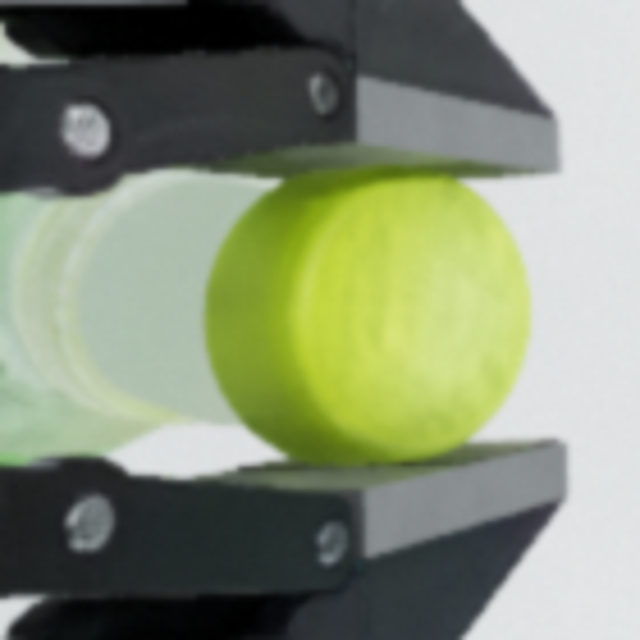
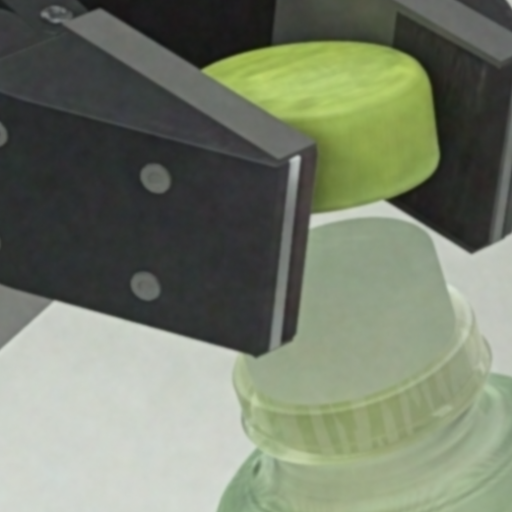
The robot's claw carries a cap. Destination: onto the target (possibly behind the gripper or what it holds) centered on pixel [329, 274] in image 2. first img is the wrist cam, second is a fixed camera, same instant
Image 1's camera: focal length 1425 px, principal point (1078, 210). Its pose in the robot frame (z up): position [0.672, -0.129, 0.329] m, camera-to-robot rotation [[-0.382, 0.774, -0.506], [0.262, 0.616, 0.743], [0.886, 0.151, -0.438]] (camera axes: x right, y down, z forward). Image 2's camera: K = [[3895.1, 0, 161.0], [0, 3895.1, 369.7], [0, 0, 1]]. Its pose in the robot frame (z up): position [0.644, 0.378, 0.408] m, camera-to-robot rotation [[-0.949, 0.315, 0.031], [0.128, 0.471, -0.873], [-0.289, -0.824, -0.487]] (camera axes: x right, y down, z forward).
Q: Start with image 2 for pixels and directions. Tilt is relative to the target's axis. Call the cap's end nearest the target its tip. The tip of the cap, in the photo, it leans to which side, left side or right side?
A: left
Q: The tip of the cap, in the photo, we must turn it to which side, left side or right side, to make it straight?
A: right
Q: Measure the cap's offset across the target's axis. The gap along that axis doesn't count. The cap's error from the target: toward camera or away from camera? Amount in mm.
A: Away from camera, 1 mm.
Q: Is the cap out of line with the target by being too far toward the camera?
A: No
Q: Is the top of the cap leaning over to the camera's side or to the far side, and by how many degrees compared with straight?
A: To the far side, 8 degrees.
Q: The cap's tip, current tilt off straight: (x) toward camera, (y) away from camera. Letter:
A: x
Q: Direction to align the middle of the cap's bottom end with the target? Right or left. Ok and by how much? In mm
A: left, 1 mm
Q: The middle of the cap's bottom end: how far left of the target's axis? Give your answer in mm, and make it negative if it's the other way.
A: -1
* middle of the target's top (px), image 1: (259, 308)
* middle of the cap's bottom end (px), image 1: (346, 316)
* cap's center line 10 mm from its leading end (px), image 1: (414, 311)
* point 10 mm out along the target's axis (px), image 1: (319, 325)
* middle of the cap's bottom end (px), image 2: (309, 171)
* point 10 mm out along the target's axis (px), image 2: (307, 204)
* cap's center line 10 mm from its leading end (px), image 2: (300, 90)
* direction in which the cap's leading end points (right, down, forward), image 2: [0.12, 0.92, 0.37]
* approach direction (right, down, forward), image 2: [0.29, 0.82, 0.49]
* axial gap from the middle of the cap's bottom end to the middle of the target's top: 14 mm
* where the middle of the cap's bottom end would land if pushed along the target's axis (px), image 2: (340, 268)
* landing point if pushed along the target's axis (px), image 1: (263, 293)
